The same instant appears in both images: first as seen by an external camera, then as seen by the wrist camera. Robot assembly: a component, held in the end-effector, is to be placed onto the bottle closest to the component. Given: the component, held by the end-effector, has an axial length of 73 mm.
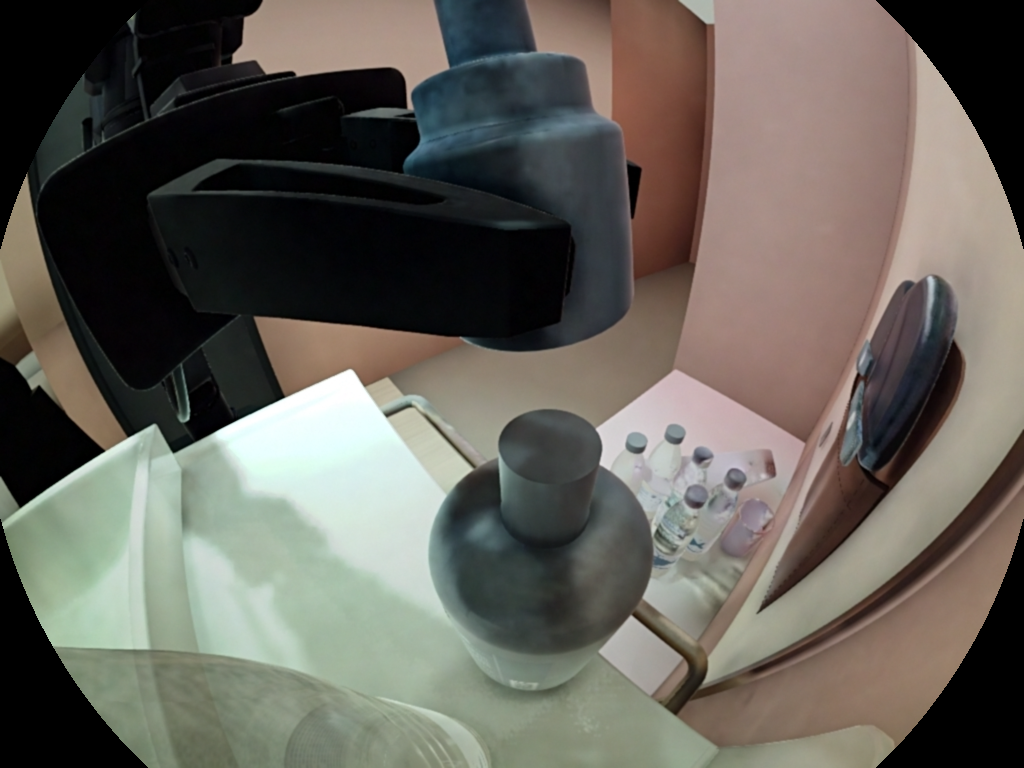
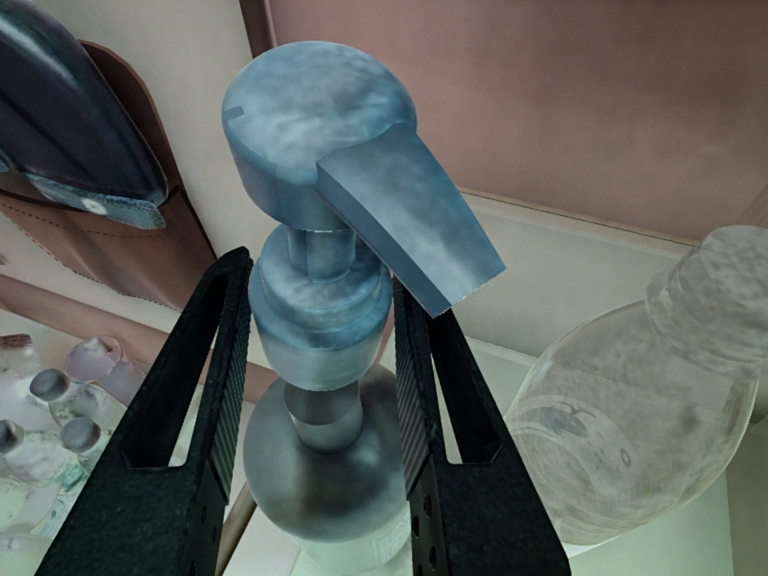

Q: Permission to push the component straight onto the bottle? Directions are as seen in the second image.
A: Not yet. Swing the component's tail end 5° left and 9° farther from the camera, pivoting on its bottom. Shift the component 4.0 mm left and 2.8 mm farther from the camera. Then guide it straight on.
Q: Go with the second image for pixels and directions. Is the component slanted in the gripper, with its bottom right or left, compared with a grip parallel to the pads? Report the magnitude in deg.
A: 0°
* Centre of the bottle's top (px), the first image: [550, 442]
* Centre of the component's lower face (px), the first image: [540, 301]
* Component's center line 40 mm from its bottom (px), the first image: [489, 43]
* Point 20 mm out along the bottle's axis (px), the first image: [555, 368]
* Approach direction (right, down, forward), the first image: [0.02, 0.80, 0.59]
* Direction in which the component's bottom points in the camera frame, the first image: [0.18, 0.76, 0.62]
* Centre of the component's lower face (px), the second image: [322, 335]
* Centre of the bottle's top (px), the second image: [321, 389]
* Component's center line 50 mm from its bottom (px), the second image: [322, 206]
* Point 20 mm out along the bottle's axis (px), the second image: [312, 359]
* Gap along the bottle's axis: 35.4 mm
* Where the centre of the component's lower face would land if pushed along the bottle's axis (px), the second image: [335, 393]
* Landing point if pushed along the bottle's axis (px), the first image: [535, 454]
